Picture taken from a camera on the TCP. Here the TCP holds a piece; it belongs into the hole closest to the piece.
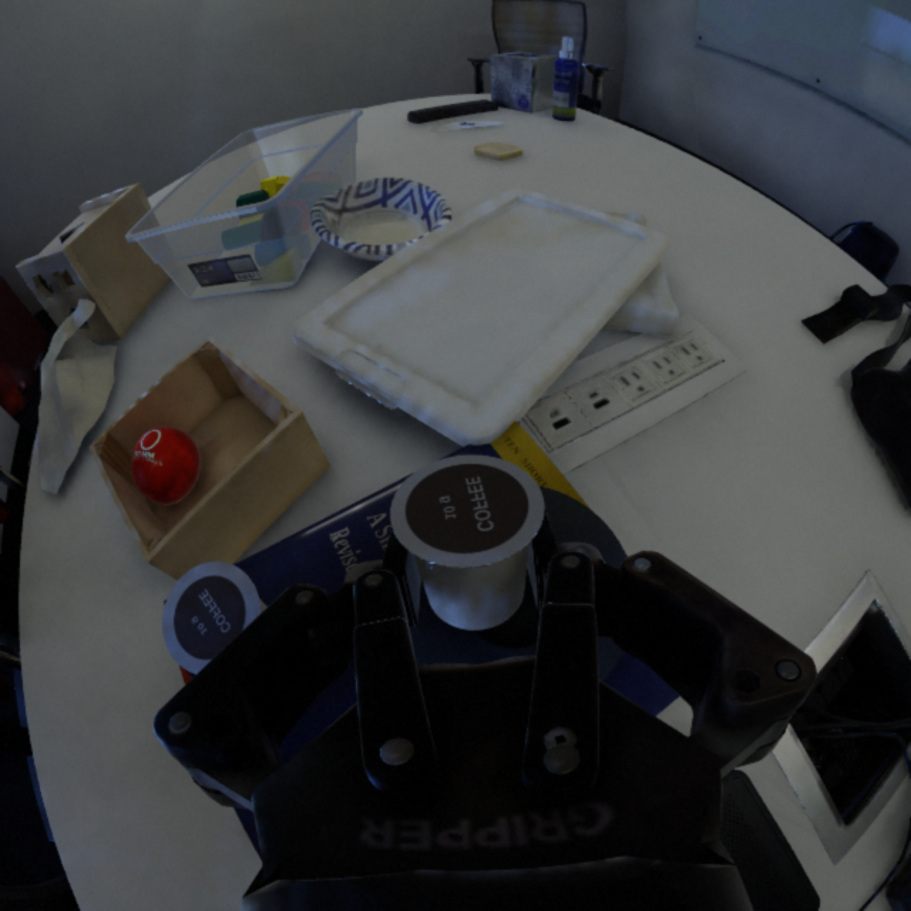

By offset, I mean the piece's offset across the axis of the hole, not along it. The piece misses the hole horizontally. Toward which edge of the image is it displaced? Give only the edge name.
left
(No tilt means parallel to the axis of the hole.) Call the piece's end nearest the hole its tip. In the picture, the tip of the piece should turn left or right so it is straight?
left
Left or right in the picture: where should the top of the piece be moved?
Right
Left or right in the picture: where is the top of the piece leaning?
Left
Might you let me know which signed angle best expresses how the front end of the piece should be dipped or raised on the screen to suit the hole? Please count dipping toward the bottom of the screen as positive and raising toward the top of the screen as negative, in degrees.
-19°
